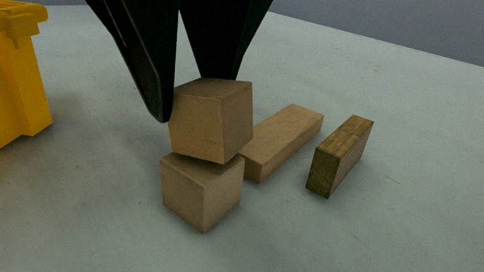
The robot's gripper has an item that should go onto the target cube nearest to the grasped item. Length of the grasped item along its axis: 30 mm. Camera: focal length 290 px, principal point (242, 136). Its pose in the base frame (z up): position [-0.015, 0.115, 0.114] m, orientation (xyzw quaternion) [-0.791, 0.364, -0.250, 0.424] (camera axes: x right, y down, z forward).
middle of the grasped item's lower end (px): (214, 145)
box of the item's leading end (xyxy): [171, 130, 253, 165]
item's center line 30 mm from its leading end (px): (209, 86)
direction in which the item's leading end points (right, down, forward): [0.03, 0.91, 0.41]
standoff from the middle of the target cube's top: 3.8 mm
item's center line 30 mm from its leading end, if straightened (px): (216, 89)
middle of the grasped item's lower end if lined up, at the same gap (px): (203, 151)
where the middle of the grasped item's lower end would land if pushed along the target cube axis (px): (213, 151)
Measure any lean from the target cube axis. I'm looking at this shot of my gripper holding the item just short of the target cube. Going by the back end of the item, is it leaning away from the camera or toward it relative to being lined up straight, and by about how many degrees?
Away from the camera, 7°
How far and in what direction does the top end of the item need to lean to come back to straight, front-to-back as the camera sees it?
7° toward the camera
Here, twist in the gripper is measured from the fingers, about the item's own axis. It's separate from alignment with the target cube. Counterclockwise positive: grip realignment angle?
-17°
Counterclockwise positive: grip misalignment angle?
+17°
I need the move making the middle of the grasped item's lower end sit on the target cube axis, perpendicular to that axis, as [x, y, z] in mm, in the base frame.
[-7.6, -0.1, 0.0]
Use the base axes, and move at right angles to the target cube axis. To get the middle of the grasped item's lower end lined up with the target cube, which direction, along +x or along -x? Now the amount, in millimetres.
-x, 7.6 mm
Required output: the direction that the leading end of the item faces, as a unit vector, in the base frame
[-0.02, -0.17, -0.99]
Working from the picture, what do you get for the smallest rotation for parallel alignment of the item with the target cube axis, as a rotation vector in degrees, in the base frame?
[10, -1, 0]
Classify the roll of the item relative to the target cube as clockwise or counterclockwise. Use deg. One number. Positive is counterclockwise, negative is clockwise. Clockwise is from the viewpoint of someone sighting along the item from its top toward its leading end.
10
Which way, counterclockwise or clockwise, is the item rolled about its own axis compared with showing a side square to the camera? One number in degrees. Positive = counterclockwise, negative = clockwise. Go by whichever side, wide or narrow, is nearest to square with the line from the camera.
-34
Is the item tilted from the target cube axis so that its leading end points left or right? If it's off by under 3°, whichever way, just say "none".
right
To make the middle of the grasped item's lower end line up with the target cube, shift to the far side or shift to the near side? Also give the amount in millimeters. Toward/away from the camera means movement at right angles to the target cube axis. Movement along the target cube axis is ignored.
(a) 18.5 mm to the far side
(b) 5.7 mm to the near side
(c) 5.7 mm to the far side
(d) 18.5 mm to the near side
b
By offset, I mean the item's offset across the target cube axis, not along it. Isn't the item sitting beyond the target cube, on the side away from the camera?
Yes
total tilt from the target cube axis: 10°
